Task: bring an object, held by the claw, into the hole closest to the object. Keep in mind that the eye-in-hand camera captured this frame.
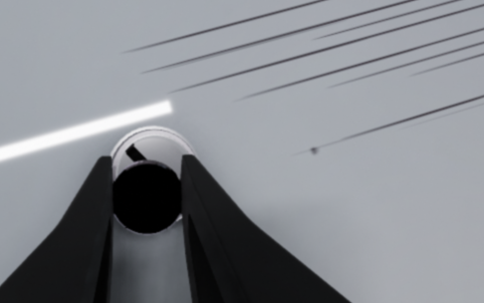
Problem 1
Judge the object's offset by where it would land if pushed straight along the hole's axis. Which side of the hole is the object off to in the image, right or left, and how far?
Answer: Left, 2.7 mm
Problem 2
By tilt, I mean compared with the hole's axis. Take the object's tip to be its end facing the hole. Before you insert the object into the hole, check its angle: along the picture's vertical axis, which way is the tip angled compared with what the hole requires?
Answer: Up
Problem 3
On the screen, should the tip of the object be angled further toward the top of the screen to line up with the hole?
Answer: No
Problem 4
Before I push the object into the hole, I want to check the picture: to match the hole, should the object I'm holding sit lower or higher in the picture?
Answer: higher
